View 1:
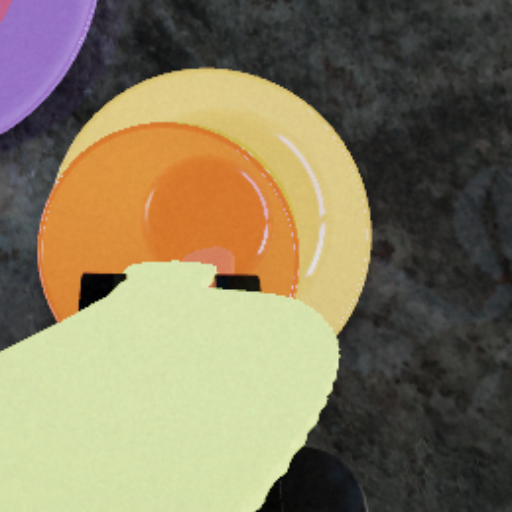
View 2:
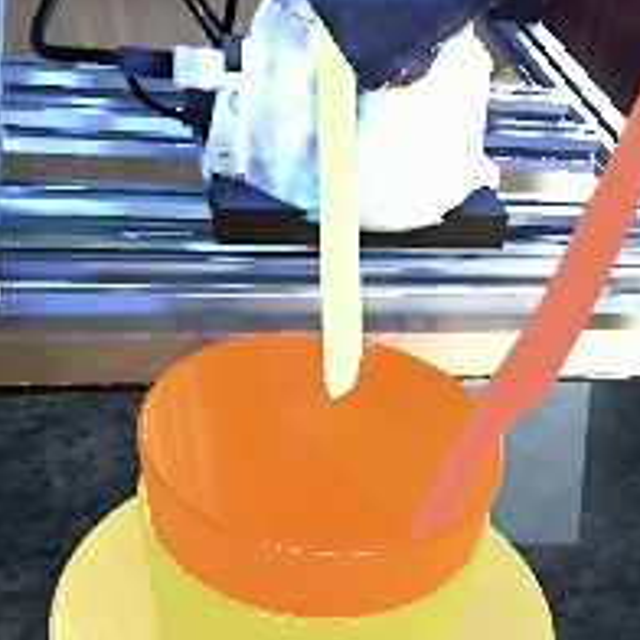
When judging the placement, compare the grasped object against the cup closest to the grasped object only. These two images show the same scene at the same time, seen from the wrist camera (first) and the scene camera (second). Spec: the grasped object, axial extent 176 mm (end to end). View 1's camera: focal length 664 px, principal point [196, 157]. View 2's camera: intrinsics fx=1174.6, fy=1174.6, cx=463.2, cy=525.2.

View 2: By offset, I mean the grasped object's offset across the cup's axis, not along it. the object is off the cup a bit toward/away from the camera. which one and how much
away, 4.3 mm

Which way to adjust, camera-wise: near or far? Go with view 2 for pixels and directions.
Near.

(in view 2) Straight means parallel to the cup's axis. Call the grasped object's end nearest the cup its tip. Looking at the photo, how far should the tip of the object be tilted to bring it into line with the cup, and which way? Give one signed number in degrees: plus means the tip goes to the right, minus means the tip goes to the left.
-8°

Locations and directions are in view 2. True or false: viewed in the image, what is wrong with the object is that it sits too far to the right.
True

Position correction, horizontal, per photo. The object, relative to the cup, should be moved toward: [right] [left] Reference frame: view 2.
Left

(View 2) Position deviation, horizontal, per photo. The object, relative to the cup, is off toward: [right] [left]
Right

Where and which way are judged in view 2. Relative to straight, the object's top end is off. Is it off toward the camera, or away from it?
away

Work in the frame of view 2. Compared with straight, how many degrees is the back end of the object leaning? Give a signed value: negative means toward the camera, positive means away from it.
+11°
